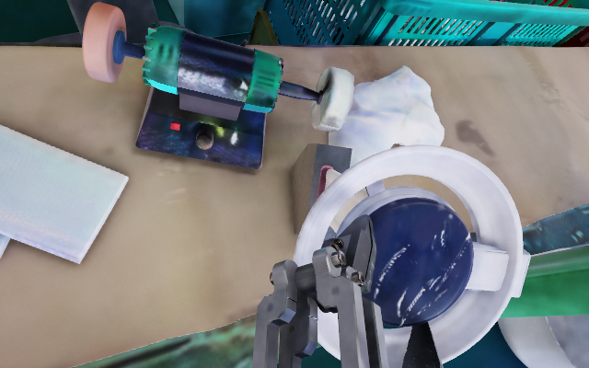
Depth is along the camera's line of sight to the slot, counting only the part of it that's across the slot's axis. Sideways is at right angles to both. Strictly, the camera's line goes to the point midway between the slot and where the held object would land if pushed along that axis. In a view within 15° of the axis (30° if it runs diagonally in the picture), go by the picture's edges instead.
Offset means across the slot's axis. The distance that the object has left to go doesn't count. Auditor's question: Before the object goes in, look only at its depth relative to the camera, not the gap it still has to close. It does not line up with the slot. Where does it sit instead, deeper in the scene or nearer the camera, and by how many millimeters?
Deeper in the scene, 2.3 mm

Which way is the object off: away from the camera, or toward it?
away

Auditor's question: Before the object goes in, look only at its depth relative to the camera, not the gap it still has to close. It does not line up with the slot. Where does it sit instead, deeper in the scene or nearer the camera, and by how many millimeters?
Deeper in the scene, 2.3 mm

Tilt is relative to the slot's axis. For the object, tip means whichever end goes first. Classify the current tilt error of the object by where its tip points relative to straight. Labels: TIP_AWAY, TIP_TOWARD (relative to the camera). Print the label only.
TIP_AWAY

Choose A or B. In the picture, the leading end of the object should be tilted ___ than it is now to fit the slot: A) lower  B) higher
A

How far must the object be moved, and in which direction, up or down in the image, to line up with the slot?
1.8 mm down
